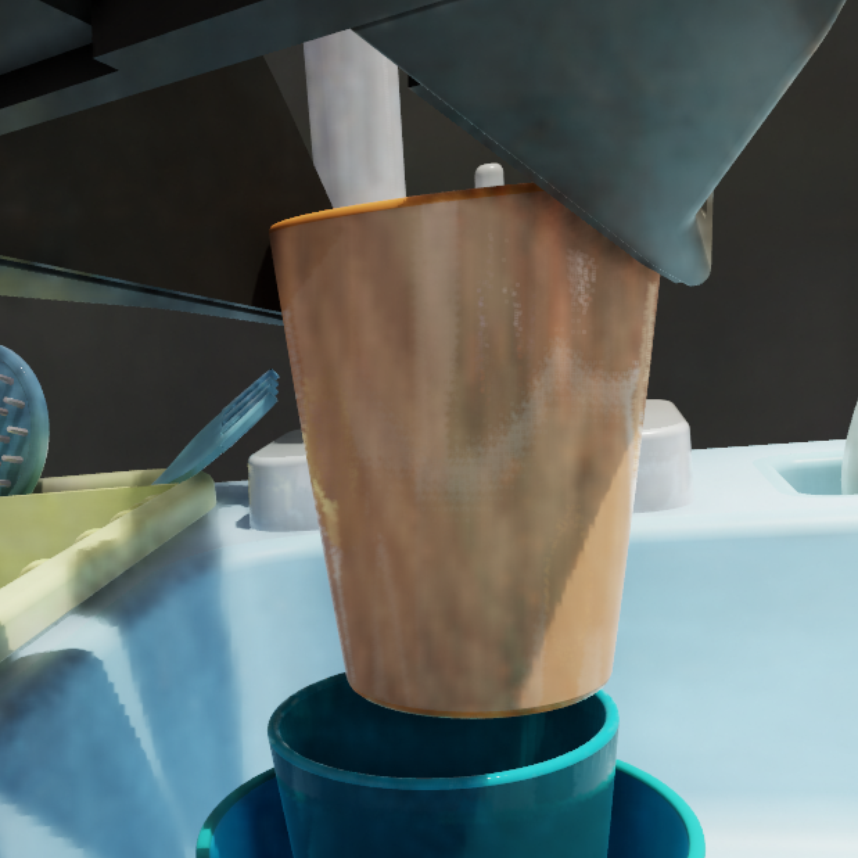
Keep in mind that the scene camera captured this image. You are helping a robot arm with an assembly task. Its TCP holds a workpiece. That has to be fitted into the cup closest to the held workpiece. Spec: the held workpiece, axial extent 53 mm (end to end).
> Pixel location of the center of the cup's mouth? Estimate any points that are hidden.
(437, 711)

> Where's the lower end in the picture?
(475, 677)

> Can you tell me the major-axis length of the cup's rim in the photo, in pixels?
326 px

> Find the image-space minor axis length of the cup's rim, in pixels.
117 px

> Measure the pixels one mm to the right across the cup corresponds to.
8.5

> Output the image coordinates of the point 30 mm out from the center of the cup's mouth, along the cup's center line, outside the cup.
(421, 461)

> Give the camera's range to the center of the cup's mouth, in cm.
14.0 cm

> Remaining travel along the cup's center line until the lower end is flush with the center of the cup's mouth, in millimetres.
4 mm

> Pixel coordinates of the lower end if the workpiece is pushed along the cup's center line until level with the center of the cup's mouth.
(477, 707)

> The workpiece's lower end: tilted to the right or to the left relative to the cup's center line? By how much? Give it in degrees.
Left, 1.0°

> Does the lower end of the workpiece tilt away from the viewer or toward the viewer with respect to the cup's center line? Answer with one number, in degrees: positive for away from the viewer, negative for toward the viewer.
-1.3
